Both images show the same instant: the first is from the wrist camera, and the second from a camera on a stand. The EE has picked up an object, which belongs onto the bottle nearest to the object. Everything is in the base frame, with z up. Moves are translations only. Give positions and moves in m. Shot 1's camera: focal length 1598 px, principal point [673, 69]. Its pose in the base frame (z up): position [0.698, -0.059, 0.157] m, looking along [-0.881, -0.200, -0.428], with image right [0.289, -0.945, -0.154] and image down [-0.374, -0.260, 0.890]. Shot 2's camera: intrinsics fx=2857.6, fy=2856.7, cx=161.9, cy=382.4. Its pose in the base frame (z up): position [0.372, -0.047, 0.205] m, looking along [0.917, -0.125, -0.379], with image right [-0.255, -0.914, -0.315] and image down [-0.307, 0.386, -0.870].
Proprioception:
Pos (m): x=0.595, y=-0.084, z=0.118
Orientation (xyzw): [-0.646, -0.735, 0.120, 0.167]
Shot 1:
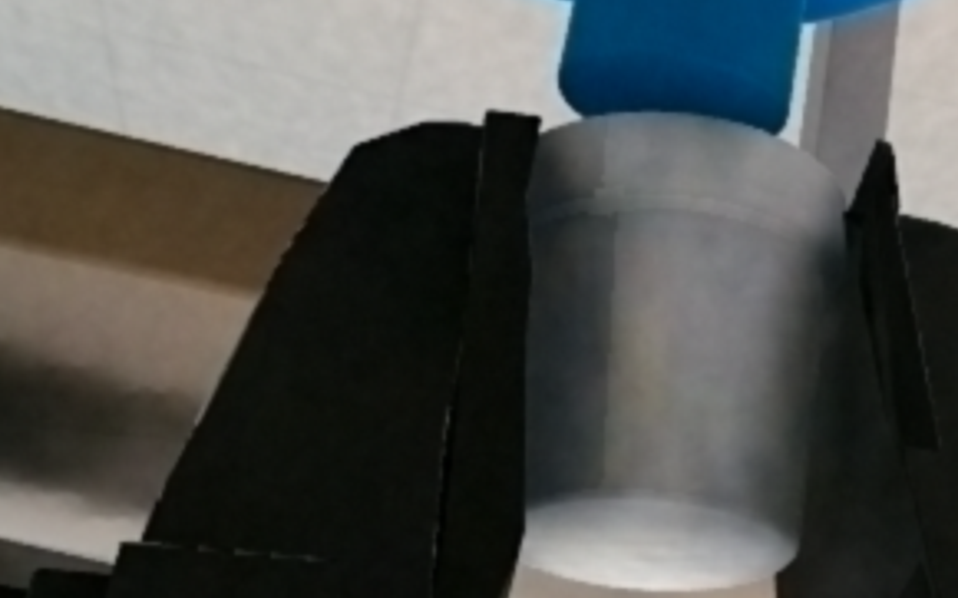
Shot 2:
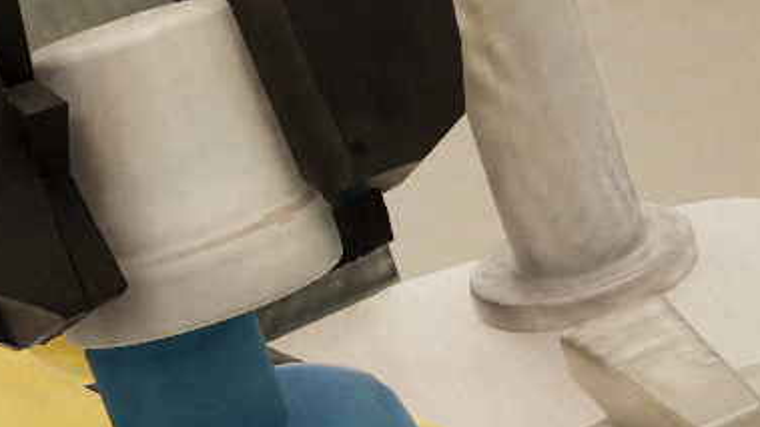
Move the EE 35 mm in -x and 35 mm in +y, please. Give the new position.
x=0.560, y=-0.049, z=0.118
